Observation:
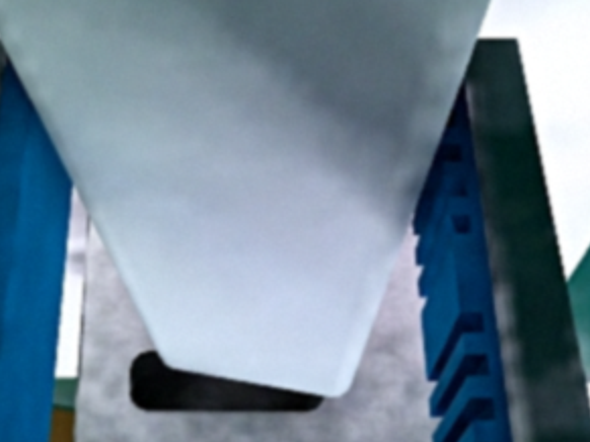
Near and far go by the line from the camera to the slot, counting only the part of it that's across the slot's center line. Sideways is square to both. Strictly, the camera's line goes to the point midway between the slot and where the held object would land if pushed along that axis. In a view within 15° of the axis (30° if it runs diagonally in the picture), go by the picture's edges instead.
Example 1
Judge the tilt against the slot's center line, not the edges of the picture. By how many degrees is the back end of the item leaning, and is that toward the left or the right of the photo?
6.8°, toward the left.
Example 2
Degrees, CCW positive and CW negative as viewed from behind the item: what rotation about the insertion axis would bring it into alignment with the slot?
11.7°
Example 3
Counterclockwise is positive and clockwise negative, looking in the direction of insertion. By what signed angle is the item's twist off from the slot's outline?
-11.7°
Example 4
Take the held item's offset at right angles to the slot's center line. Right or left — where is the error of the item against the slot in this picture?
Right
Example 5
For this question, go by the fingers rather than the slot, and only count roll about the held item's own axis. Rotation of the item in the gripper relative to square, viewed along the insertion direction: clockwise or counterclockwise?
Clockwise
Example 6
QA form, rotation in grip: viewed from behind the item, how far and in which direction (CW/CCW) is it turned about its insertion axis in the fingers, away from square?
11.6° CW
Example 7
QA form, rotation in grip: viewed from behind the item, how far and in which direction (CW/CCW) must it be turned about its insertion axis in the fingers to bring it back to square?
11.6° CCW
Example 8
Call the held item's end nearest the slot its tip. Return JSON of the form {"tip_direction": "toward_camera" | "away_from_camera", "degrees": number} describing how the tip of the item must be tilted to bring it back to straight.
{"tip_direction": "toward_camera", "degrees": 5.1}
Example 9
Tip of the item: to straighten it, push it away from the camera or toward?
Toward
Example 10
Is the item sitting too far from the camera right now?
Yes
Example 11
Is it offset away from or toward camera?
Away
